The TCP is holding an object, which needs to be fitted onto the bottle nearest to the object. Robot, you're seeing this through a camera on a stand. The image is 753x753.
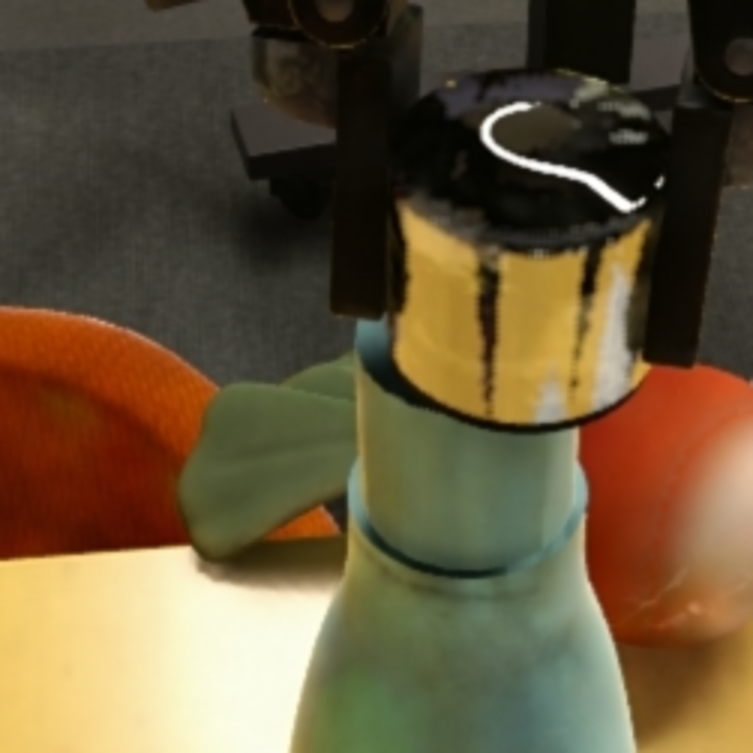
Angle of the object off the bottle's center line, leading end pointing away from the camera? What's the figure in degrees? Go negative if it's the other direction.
0

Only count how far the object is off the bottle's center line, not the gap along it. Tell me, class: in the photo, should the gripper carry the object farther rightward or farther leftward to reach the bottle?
It should carry it farther leftward.

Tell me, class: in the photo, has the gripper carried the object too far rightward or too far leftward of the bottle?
It has carried it too far rightward.

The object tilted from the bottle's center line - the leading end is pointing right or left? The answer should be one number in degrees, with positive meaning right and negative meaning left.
0

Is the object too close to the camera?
Yes.

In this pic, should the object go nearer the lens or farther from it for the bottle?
Farther

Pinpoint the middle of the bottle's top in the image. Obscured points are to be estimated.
(468, 336)

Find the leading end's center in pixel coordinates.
(521, 343)

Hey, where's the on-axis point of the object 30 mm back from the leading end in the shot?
(529, 168)

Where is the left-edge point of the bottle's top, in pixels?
(353, 332)

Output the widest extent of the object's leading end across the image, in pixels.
262 px

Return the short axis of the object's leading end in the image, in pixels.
175 px

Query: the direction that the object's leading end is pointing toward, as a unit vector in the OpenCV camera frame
[-0.02, 0.70, 0.71]

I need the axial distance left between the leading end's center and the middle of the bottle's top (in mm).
2.7 mm

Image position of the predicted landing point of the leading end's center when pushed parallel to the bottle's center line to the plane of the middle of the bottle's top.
(521, 357)

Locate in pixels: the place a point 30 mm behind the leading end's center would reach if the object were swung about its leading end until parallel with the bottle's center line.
(528, 169)
